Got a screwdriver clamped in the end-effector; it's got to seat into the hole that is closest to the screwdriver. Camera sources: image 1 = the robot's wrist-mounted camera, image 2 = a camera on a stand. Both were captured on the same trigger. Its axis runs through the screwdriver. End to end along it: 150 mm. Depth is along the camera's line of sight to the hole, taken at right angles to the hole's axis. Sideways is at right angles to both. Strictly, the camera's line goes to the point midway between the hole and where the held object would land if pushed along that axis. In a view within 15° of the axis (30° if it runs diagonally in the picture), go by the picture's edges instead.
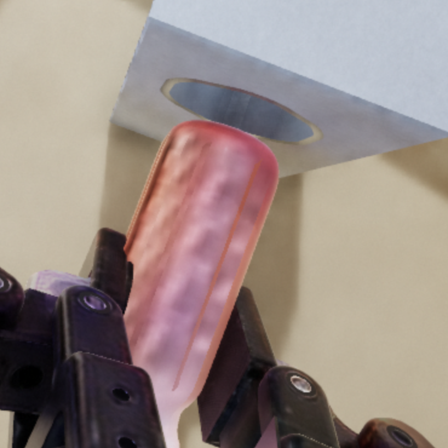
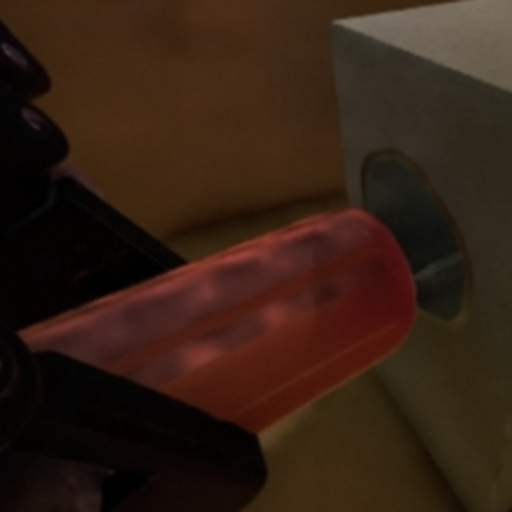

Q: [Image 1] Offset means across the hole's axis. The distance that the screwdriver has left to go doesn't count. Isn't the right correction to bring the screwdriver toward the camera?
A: Yes
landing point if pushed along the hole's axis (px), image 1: (235, 116)
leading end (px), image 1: (231, 130)
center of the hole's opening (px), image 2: (407, 239)
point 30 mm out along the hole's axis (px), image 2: (259, 309)
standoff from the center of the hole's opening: 3.4 mm
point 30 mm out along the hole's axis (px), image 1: (195, 237)
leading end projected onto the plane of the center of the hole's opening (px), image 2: (408, 254)
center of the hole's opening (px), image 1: (239, 113)
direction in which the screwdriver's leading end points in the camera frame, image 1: [0.36, -0.93, 0.07]
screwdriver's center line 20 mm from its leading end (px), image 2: (300, 307)
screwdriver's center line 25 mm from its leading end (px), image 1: (193, 230)
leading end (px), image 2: (394, 261)
